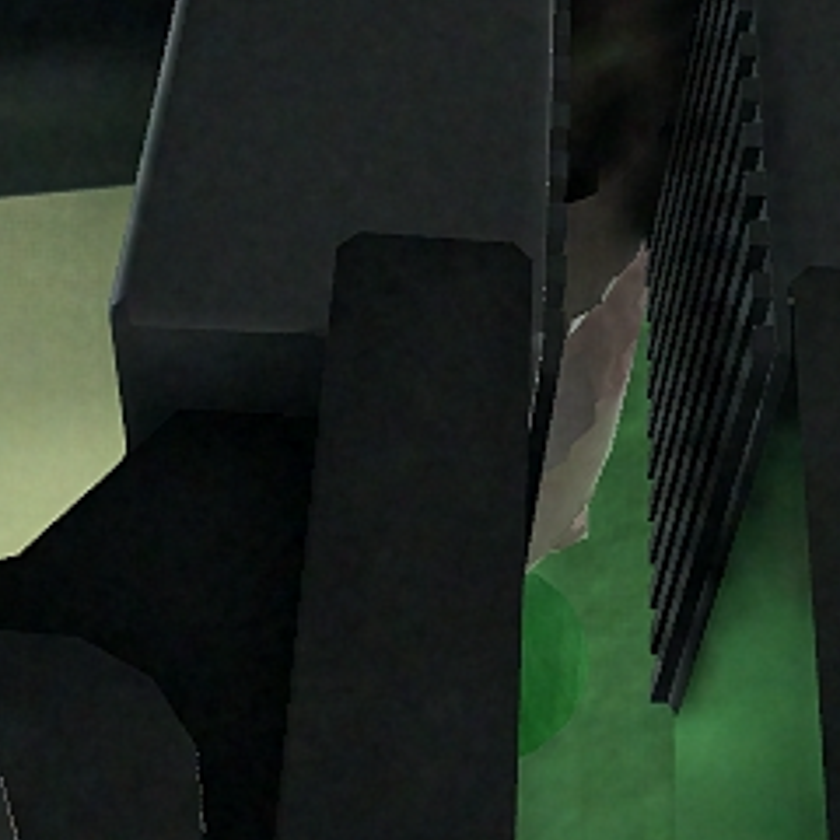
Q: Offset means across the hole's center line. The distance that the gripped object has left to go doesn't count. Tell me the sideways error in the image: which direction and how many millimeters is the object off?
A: Right, 2.0 mm
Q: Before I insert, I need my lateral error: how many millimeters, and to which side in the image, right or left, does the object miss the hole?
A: 2.0 mm, right
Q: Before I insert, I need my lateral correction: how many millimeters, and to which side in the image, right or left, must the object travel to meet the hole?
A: 2.0 mm, left
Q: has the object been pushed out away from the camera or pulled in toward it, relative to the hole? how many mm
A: pushed out away from the camera, 1.7 mm
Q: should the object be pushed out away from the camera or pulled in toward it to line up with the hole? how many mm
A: pulled in toward the camera, 1.7 mm
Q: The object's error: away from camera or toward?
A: Away from the camera.
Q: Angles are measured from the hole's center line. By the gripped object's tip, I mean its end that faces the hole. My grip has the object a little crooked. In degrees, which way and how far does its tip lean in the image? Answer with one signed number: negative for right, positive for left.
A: 3.7°
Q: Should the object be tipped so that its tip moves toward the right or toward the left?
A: Its tip should move toward the right.
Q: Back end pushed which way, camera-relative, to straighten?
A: Away from the camera.
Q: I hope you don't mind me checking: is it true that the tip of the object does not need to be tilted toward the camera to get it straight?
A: No
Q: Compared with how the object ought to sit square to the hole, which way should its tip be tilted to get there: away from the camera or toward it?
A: Toward it
